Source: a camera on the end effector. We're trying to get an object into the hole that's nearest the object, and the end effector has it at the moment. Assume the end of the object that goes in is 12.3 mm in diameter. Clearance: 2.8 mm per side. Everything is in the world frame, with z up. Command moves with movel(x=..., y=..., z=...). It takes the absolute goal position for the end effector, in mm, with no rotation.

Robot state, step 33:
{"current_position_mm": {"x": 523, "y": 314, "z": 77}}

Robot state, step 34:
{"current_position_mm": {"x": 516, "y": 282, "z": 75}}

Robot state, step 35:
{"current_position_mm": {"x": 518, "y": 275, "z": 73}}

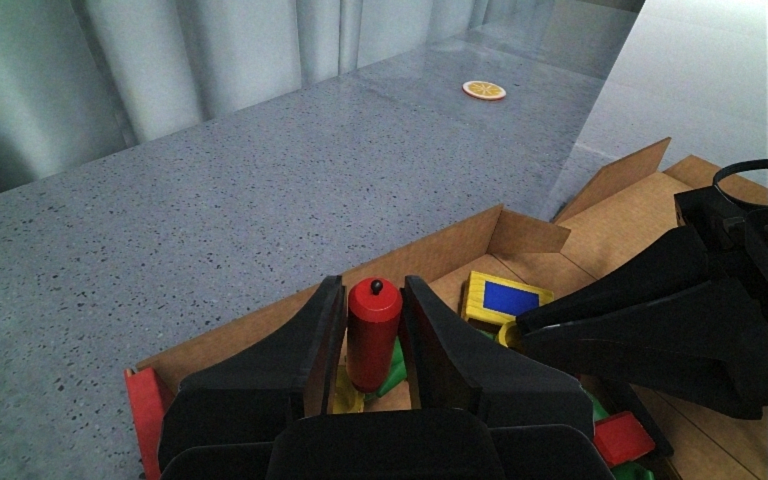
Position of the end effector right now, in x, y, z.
{"x": 518, "y": 275, "z": 73}
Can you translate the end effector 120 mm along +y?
movel(x=518, y=395, z=73)
